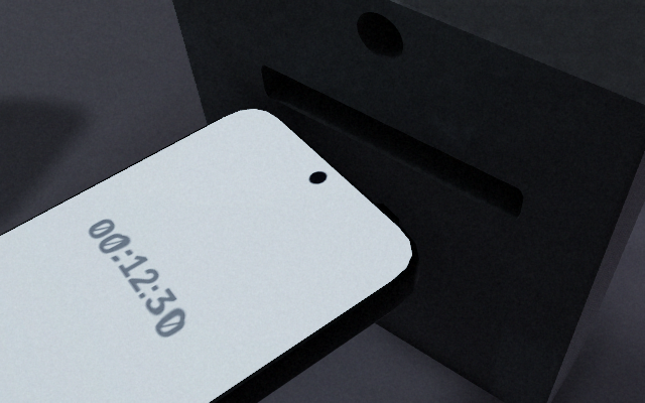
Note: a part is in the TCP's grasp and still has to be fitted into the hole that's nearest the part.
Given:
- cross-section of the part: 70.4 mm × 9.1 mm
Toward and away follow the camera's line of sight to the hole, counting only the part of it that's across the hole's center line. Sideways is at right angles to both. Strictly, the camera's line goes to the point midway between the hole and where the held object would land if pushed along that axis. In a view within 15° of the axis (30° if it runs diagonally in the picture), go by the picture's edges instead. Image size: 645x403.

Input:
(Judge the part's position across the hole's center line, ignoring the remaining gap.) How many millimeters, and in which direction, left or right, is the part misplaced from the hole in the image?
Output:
0.8 mm, left
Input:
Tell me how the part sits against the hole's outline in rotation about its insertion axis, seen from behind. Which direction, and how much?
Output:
Counterclockwise, 6 degrees
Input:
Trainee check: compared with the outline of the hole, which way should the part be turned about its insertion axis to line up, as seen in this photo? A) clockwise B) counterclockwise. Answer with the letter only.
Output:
A
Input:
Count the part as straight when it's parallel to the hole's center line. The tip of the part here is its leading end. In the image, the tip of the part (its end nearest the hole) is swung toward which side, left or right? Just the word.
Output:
right
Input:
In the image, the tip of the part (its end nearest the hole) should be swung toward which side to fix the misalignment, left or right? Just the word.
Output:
left
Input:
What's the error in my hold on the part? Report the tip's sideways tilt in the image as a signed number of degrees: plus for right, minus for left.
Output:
16°
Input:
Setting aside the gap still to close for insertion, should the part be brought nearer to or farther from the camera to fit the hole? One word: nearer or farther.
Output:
nearer
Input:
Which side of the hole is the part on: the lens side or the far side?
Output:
the far side
